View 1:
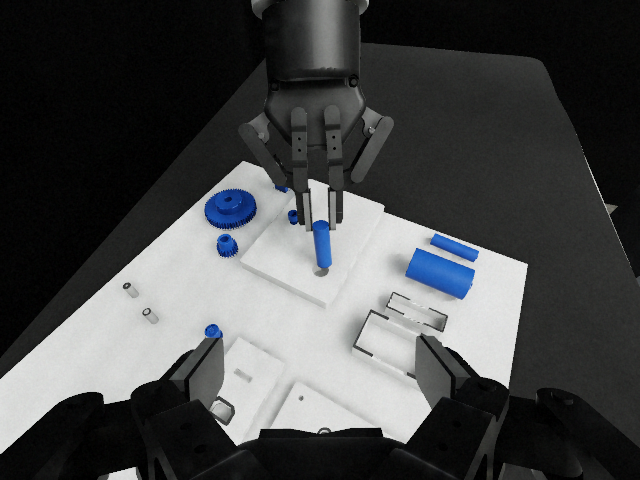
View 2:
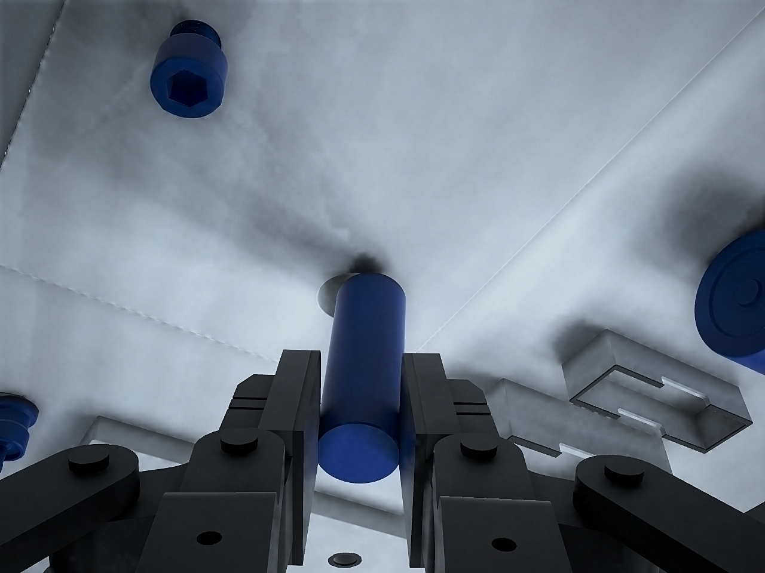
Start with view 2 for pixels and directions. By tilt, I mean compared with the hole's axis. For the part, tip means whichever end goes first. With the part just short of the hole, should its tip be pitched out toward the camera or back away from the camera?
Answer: Out toward the camera
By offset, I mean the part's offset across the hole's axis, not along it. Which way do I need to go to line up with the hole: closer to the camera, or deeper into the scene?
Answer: Deeper into the scene.
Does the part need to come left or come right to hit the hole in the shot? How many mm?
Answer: Left, 4.3 mm
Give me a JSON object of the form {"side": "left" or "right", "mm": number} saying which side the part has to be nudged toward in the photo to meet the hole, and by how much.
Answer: {"side": "left", "mm": 4.3}
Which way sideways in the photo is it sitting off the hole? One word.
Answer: right
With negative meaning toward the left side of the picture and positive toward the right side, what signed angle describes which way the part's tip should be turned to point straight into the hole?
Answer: -4°
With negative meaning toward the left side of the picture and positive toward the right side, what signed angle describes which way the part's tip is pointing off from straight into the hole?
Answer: +4°
